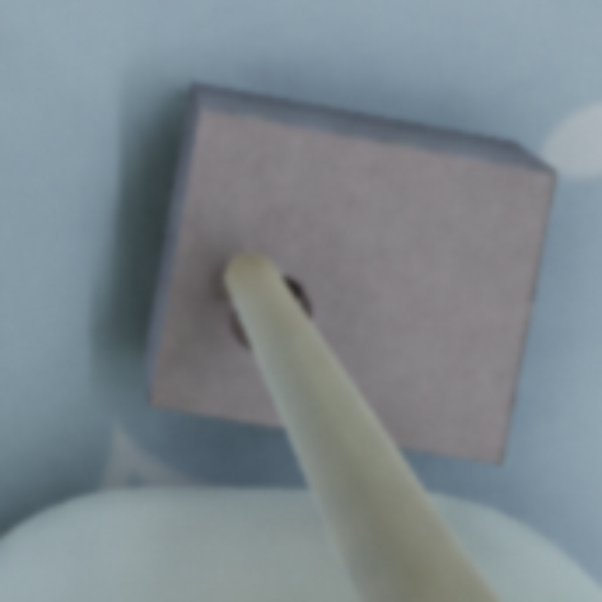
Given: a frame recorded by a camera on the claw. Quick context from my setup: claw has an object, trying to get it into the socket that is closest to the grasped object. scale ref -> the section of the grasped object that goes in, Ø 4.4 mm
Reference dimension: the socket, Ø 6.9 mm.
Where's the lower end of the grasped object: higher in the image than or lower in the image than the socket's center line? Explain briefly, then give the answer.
Leading end at (250, 276), socket at (270, 314)
Gap along the axis ≈ 2.4 mm
Pushed straight in, it lands at (249, 273)
Its miss has a component of 41.7 px toward the top of the picture
Scale that way ≈ 11.99 px/mm
Offset = 41.7 / 11.99 = 3.5 mm
Answer: higher
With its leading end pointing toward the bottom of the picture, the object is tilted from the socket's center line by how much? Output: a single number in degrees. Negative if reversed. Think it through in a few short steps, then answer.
Leading end at (250, 276)
50 mm back along its center line: (299, 368)
If it were straight, that would be at (277, 367)
The difference has a component of 1.5 px toward the bottom of the picture
At about 14.76 px/mm, that's 1.5 / 14.76 = 0.1 mm
Its tail end leans asin(0.1 / 50) = 0° that way
Answer: 0
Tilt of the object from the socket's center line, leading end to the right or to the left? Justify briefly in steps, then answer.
Leading end at (250, 276)
50 mm back along its center line: (299, 368)
If it were straight, that would be at (277, 367)
The difference has a component of 21.6 px to the right
At about 14.99 px/mm, that's 21.6 / 14.99 = 1.4 mm
Its tail end leans asin(1.4 / 50) = 2° that way, so its leading end points to the left
Answer: left
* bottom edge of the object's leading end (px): (251, 302)
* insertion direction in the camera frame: [-0.15, -0.17, 0.97]
